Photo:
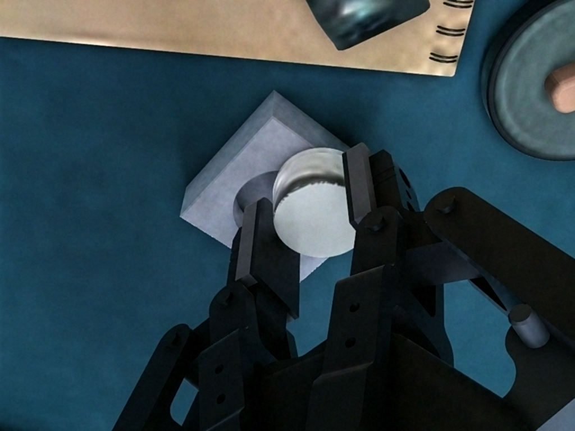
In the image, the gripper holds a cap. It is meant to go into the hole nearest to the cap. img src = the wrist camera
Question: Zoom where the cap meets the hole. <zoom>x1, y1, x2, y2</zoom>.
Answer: <zoom>130, 0, 460, 330</zoom>
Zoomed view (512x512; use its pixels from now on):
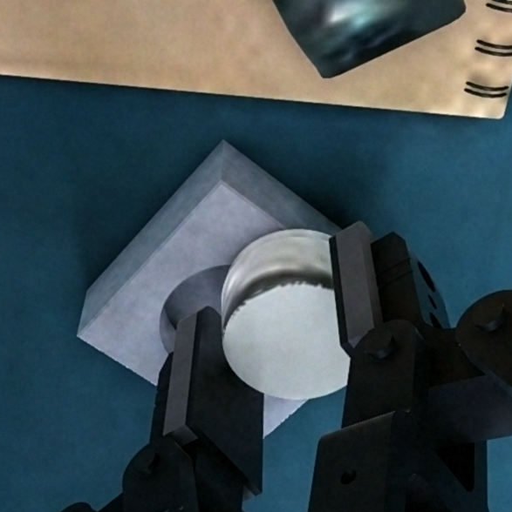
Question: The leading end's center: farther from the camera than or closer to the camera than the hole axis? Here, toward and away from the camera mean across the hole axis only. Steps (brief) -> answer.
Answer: Leading end at (296, 289), hole at (235, 328)
Gap along the axis ≈ 1.2 mm
Pushed straight in, it lands at (296, 286)
Its miss has a component of 41.6 px closer to the camera
Scale that way ≈ 3.81 px/mm
Offset = 41.6 / 3.81 = 10.9 mm
So: Closer
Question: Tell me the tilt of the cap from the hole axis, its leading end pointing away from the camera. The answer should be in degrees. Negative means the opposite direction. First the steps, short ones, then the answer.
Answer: If it were straight, the cap would be seen about 34° from end-on
It's seen about 35° from end-on
Its rear end leans 35 - 34 = 1° farther from the camera, so its leading end points closer to the camera
So: -1
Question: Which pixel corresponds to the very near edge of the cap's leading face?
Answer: (296, 228)
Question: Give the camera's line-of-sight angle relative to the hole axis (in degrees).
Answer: 36 degrees
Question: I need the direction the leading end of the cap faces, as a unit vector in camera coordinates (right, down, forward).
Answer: [0.02, -0.60, 0.80]
